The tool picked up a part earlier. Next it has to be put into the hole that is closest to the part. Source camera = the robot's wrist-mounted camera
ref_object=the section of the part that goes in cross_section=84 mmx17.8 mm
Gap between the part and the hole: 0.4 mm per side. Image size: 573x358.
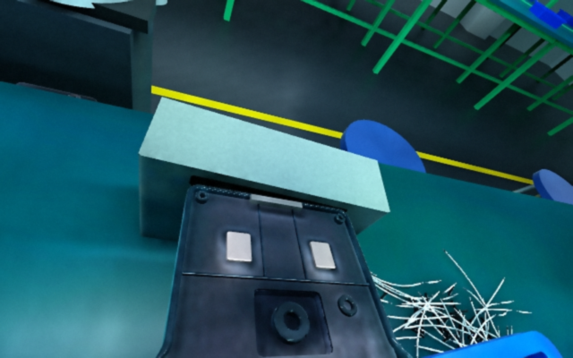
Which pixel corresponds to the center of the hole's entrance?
(271, 202)

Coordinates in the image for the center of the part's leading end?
(270, 207)

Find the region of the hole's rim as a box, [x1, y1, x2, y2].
[190, 177, 347, 220]

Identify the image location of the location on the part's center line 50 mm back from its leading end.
(283, 304)

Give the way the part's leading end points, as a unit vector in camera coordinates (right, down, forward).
[-0.14, -0.68, 0.72]

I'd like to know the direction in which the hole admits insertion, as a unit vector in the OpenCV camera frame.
[0.00, -0.80, 0.59]

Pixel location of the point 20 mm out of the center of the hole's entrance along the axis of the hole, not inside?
(269, 237)

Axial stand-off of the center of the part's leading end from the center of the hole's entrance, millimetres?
4 mm

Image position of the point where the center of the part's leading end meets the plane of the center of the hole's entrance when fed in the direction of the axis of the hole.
(271, 200)

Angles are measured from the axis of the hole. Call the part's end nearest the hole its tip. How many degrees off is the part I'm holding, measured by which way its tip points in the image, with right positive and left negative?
-7°

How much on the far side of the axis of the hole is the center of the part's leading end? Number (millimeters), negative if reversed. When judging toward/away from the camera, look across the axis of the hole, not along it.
-2

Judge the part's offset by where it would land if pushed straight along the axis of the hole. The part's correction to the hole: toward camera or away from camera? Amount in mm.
Away from camera, 2 mm.

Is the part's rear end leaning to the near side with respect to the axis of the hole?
yes

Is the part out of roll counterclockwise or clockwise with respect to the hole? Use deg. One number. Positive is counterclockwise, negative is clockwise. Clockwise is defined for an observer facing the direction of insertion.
-1

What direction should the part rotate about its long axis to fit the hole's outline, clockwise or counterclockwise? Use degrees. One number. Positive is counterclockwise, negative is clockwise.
1
